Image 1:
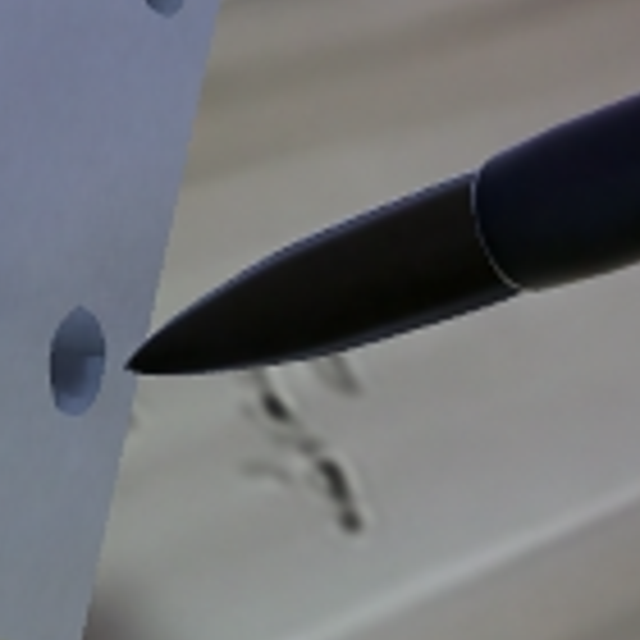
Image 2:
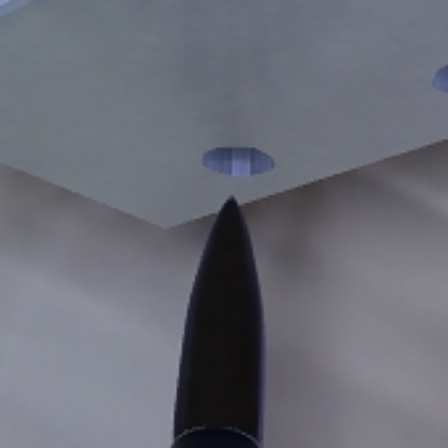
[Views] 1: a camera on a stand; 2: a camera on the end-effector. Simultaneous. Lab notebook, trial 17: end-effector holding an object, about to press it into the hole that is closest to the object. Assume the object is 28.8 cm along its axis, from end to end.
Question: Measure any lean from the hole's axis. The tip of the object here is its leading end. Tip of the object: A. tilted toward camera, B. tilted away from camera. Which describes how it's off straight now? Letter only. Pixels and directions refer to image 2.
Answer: B
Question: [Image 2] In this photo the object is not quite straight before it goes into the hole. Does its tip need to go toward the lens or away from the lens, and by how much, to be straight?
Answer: Toward the lens, 23°
